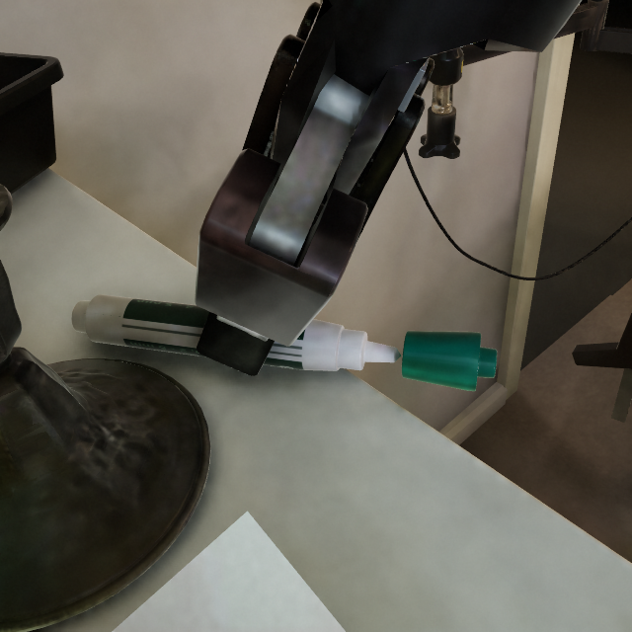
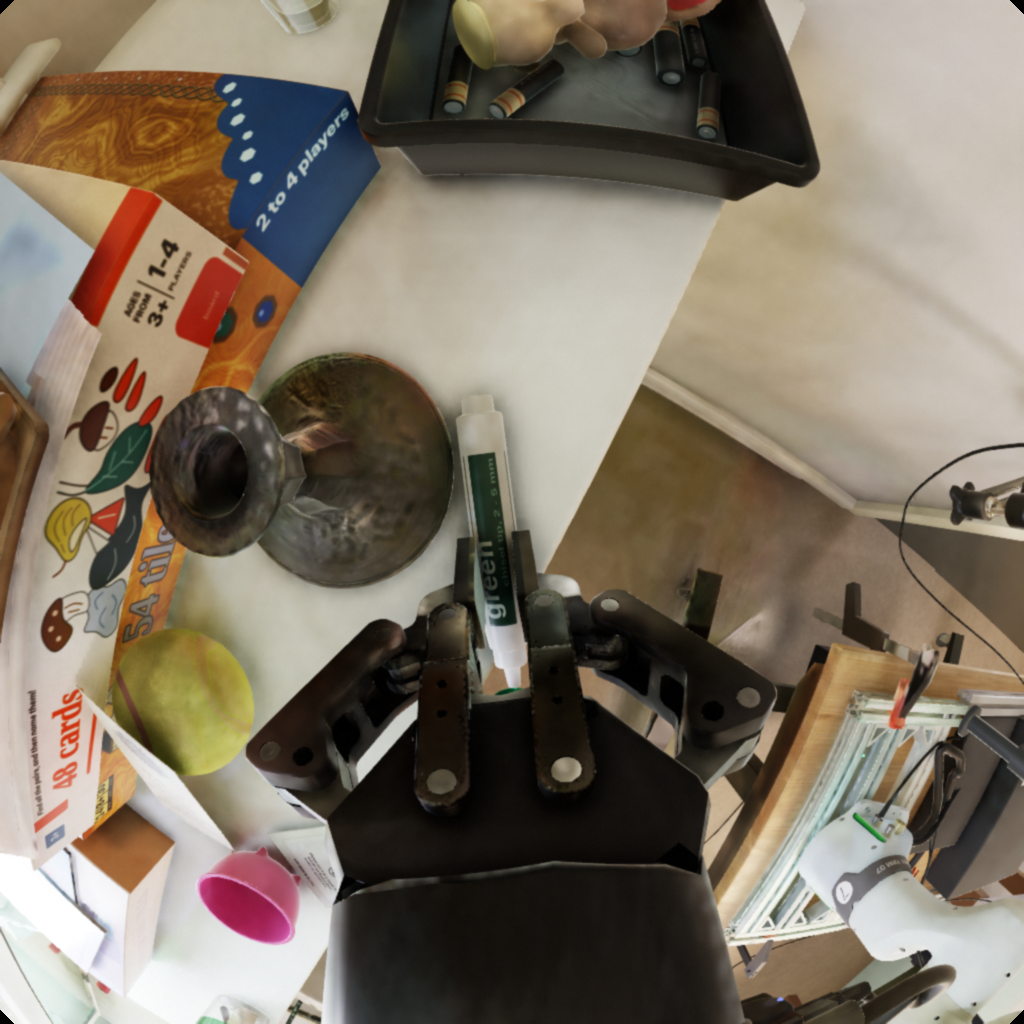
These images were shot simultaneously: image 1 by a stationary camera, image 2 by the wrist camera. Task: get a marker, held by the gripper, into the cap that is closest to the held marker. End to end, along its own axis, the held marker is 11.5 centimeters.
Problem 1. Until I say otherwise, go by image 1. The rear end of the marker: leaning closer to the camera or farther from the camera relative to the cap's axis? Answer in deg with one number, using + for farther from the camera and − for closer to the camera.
-1
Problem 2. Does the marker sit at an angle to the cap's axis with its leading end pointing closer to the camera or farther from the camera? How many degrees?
Farther, 1 degree
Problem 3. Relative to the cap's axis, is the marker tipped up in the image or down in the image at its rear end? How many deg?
Up, 1 degree
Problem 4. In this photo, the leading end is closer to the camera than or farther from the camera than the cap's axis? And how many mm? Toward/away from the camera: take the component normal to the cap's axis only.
Farther, 3.0 mm
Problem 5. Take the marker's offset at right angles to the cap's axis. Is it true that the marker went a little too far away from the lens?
Yes
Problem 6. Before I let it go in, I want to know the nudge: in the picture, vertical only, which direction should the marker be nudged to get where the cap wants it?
Up
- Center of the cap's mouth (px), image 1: (404, 354)
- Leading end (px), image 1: (401, 355)
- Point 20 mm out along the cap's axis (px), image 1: (343, 347)
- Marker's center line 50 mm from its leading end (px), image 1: (253, 337)
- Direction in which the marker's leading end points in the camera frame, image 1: [0.97, 0.11, -0.20]
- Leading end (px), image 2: (515, 689)
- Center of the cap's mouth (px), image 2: (511, 695)
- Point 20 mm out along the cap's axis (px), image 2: (504, 649)
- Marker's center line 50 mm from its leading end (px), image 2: (499, 570)
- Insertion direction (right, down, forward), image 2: [0.12, 0.99, 0.08]
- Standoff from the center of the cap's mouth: 1.2 mm
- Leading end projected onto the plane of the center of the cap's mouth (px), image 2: (515, 692)
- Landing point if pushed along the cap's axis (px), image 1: (405, 356)
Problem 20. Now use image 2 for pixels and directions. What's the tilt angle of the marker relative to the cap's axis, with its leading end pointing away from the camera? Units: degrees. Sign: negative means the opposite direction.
2
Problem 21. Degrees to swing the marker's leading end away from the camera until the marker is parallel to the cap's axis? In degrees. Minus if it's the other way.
-2
